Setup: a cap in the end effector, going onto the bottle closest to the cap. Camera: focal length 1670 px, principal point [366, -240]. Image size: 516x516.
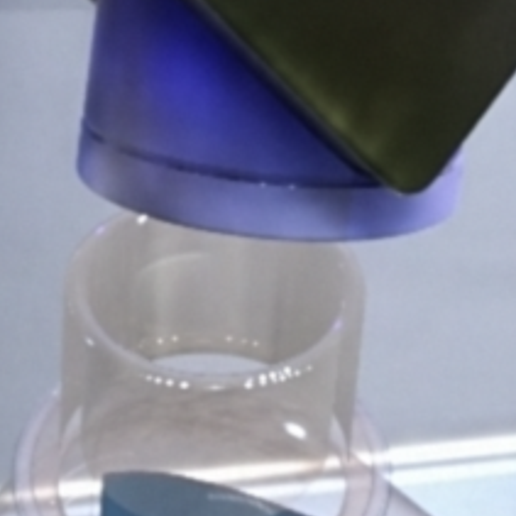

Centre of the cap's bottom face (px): [267, 183]
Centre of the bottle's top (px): [215, 282]
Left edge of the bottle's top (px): [63, 273]
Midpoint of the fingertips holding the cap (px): [351, 31]
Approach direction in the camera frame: [-0.09, 0.93, 0.36]
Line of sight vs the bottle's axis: 51.3 degrees
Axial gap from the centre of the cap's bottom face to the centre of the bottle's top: 11.5 mm
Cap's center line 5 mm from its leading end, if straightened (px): [272, 130]
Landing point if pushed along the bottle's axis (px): [258, 300]
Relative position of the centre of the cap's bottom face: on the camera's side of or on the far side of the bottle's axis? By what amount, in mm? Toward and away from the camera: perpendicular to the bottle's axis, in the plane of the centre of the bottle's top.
2.0 mm to the camera's side
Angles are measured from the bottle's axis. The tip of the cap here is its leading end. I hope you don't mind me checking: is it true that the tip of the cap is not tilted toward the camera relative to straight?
No
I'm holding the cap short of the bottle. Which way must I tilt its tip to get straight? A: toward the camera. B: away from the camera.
B
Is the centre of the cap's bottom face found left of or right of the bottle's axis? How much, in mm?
3.7 mm right
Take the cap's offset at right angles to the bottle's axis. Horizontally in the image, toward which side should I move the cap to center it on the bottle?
The left.
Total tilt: 20.4 degrees
